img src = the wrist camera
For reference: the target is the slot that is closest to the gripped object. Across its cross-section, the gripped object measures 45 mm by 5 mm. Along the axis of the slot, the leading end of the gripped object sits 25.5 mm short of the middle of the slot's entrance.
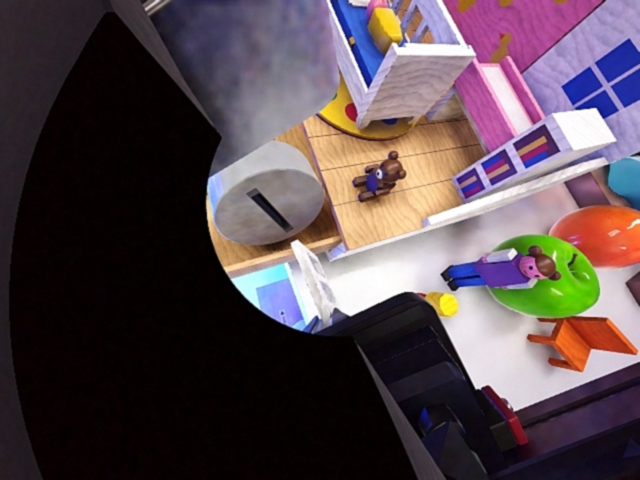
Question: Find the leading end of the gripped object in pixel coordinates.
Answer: x=305, y=250
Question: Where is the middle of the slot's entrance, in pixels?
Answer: x=273, y=213
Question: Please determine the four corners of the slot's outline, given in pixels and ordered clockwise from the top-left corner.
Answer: x=250, y=197, x=259, y=192, x=291, y=226, x=284, y=230
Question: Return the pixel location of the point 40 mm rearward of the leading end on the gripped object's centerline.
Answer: x=329, y=305
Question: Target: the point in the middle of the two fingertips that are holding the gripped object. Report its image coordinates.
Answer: x=330, y=318
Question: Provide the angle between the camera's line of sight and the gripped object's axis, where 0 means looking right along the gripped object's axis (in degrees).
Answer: 69°
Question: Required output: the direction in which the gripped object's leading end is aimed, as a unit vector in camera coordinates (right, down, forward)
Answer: [-0.40, -0.83, 0.38]
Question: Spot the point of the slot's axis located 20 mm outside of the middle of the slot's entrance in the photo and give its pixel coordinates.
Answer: x=282, y=237
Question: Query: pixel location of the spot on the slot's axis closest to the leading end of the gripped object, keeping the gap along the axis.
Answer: x=285, y=245
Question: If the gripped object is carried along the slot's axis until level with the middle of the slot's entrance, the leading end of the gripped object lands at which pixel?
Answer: x=293, y=222
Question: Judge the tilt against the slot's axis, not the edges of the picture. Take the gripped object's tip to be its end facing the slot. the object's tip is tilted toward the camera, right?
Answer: yes
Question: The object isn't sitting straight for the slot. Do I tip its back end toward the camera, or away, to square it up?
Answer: Toward
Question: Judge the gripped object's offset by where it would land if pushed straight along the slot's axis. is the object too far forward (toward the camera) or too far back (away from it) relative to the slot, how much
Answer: too far back, 18 mm
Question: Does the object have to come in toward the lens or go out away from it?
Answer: in
